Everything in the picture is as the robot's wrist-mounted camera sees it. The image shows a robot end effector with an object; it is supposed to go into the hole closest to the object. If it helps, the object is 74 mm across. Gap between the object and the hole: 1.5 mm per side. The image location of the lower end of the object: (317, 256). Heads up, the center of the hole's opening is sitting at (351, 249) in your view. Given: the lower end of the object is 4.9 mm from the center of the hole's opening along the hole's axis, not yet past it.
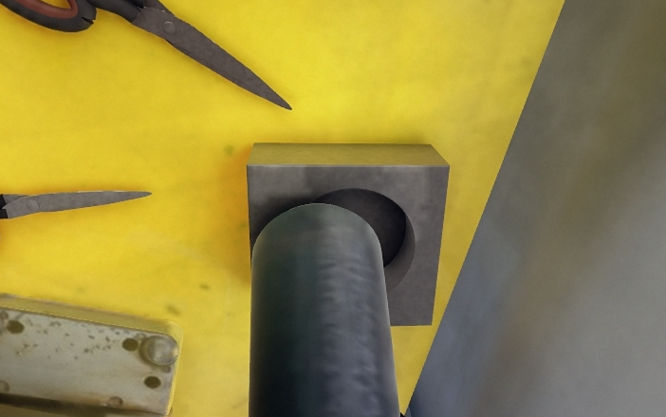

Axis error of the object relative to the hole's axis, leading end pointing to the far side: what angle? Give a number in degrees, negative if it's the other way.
-5
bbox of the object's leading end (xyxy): [255, 202, 377, 305]
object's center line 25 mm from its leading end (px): (318, 283)
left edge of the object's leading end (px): (256, 264)
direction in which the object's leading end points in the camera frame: [-0.08, -0.44, 0.90]
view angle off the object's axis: 34°
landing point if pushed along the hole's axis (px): (317, 252)
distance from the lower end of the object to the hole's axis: 20 mm
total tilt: 5°
